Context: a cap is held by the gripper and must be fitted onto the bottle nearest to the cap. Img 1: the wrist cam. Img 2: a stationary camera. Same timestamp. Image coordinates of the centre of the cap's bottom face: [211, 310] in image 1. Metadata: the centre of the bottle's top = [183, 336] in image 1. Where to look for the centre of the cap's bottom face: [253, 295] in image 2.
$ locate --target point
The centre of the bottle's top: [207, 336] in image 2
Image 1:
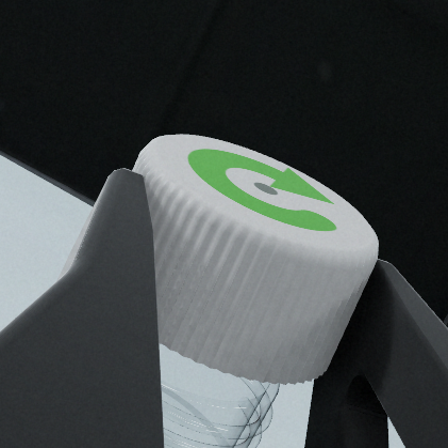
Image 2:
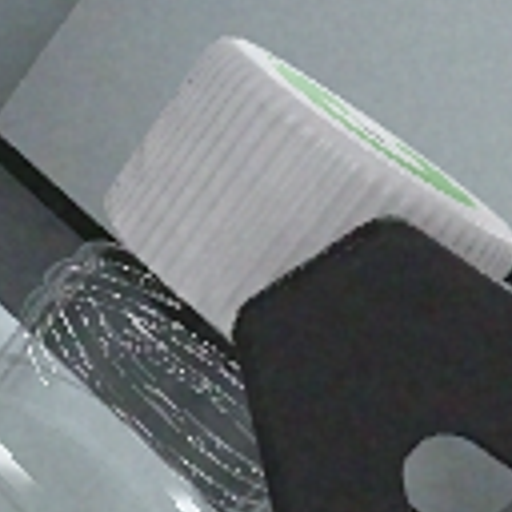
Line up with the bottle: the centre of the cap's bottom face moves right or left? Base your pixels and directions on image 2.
Left
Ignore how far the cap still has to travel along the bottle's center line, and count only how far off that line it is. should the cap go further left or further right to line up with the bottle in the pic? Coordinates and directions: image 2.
further left
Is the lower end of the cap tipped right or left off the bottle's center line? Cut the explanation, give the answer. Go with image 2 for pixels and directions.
Right
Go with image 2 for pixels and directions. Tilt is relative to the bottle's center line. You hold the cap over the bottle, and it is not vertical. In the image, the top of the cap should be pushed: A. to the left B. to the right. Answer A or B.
B
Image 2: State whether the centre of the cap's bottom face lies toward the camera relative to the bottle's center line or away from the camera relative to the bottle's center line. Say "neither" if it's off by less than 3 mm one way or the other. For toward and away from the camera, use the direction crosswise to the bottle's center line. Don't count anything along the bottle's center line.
neither
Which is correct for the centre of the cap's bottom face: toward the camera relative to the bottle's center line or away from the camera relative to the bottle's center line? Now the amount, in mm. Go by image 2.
Away, 1.5 mm
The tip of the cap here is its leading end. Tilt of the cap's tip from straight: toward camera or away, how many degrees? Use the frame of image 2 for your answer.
Away, 3°
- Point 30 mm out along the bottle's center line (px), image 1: [291, 131]
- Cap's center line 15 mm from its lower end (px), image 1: [259, 203]
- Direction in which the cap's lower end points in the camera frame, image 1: [-0.39, 0.89, 0.22]
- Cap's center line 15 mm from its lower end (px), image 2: [359, 154]
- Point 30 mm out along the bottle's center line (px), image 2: [443, 58]
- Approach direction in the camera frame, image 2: [-0.60, 0.74, 0.32]
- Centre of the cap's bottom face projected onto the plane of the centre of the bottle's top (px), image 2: [216, 338]
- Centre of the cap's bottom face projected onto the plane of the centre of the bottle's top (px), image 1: [193, 344]
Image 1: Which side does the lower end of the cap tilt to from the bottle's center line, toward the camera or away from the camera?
Toward
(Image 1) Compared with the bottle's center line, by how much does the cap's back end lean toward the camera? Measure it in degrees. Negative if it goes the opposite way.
-3
